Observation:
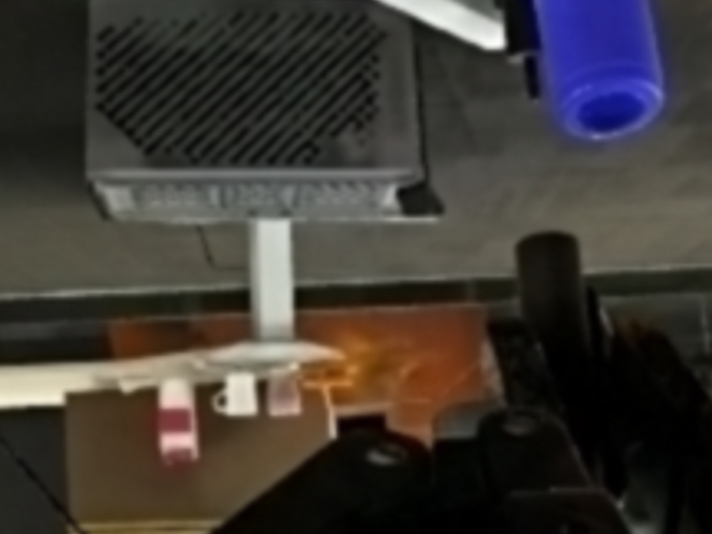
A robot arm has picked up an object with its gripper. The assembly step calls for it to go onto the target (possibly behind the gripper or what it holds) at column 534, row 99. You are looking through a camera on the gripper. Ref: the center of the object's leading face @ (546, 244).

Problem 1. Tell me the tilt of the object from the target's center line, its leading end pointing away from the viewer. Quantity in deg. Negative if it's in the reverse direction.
+10

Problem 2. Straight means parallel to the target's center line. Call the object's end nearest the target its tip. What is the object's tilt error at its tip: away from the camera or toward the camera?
The tip is off by 10° away from the camera.
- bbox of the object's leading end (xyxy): [514, 230, 578, 257]
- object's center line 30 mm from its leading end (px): (561, 394)
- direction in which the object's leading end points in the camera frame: [-0.02, -0.92, 0.39]
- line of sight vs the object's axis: 66°
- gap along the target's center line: 30.1 mm
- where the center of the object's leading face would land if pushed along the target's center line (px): (533, 100)
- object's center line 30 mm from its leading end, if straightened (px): (560, 399)
